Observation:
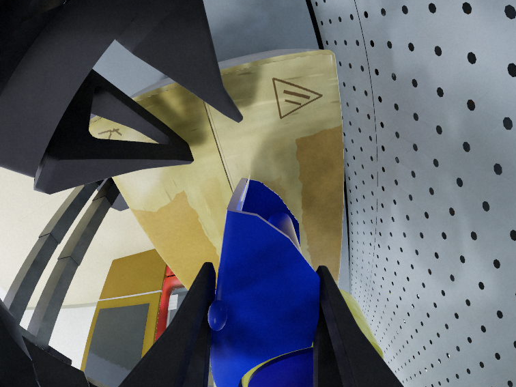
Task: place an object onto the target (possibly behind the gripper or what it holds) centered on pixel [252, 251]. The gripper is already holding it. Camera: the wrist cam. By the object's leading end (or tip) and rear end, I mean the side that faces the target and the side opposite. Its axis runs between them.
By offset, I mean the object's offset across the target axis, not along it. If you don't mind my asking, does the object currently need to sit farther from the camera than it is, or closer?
closer
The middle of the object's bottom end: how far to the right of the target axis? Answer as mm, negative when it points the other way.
0.0
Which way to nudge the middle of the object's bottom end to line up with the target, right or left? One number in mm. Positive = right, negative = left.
0.0
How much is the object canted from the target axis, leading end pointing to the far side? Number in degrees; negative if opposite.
+21
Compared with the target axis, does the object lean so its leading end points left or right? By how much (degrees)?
right, 6°
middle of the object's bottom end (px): (258, 292)
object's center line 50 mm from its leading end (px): (256, 349)
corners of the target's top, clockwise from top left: (85, 125), (336, 54), (336, 301), (217, 326)
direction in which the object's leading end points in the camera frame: [0.00, -0.24, 0.97]
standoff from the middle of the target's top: 36.7 mm
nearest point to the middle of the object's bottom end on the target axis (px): (258, 290)
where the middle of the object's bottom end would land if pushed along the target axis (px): (253, 252)
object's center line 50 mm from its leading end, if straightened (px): (268, 362)
